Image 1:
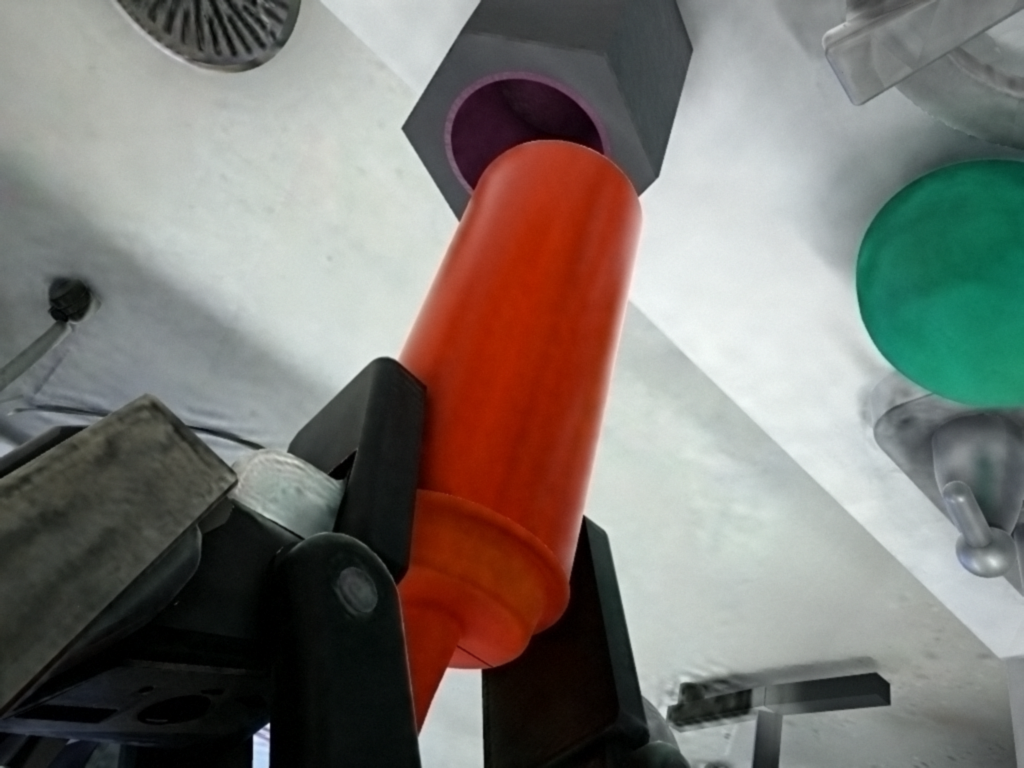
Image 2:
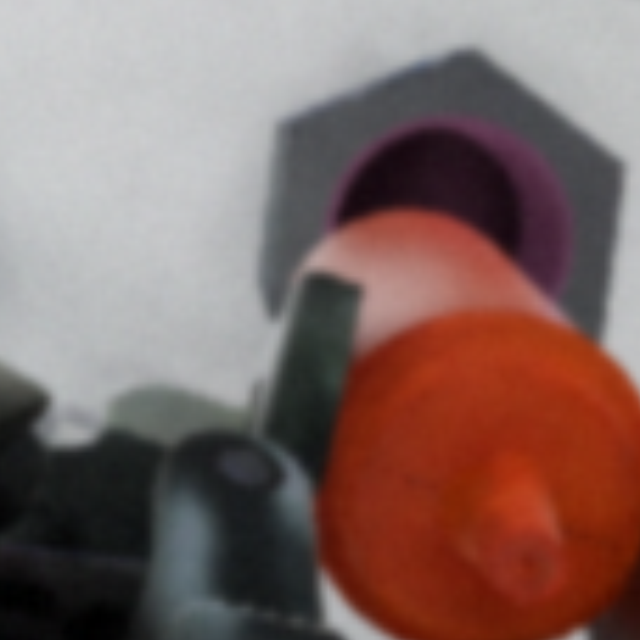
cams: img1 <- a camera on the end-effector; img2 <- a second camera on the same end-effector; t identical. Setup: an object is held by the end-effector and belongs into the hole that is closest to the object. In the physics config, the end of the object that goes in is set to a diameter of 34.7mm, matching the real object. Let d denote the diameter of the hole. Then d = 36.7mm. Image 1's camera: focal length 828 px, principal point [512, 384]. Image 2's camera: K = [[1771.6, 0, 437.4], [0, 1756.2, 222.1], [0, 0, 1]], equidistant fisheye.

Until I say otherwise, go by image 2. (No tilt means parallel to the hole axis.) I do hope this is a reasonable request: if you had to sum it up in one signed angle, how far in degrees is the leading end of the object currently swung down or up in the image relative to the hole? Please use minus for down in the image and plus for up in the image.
+4°

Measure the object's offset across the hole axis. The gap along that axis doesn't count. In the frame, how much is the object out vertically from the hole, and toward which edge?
11 mm, toward the bottom edge

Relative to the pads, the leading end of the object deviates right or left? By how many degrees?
2° left

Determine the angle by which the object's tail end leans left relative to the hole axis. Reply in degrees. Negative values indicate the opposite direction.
+1

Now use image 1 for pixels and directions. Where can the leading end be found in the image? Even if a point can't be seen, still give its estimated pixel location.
[557, 215]

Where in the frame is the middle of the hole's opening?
[526, 153]

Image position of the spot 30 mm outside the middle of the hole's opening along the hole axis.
[489, 232]

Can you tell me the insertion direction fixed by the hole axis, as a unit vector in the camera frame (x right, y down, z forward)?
[0.27, -0.73, 0.63]

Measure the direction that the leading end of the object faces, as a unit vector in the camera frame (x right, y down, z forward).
[0.22, -0.70, 0.68]

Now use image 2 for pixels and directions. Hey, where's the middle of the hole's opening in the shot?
[450, 240]

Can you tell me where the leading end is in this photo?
[405, 329]

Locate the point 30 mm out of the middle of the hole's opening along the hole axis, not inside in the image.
[479, 255]

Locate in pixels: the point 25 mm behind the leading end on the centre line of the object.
[423, 365]

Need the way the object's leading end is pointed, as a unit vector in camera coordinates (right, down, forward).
[-0.11, -0.12, 0.99]

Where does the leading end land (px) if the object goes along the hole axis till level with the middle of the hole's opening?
[385, 308]

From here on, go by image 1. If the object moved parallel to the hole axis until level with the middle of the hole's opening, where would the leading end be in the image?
[586, 142]

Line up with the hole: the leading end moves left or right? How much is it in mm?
12 mm left

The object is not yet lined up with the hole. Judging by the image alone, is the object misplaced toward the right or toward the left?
Toward the right
